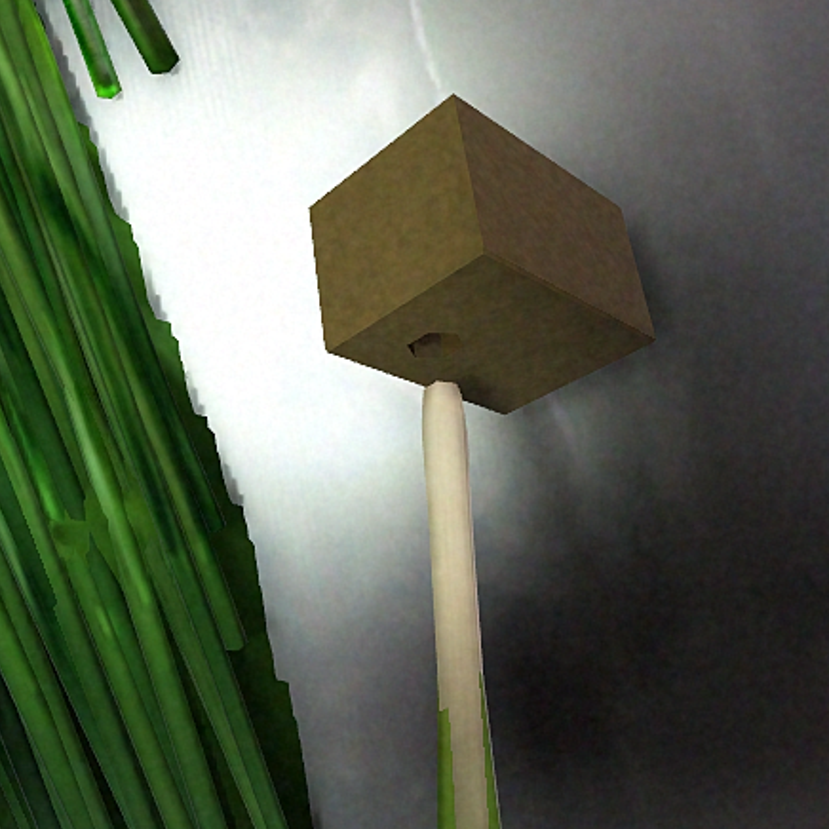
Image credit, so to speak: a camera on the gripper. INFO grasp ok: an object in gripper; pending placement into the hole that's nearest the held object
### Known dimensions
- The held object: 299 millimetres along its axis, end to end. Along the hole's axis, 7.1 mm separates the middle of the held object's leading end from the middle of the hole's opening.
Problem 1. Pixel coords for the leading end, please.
(441, 385)

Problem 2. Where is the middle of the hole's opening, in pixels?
(435, 345)

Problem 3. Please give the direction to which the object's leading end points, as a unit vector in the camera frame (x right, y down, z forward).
[-0.02, -0.83, 0.55]

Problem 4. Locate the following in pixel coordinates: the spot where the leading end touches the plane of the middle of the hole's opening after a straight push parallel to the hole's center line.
(435, 345)

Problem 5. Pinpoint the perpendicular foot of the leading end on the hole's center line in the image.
(442, 386)

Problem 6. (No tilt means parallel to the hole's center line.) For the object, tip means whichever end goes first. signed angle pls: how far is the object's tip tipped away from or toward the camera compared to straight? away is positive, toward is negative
+11.0°

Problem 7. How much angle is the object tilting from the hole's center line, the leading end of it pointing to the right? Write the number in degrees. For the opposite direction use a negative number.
+4.5

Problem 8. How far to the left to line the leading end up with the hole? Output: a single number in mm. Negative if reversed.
-0.1
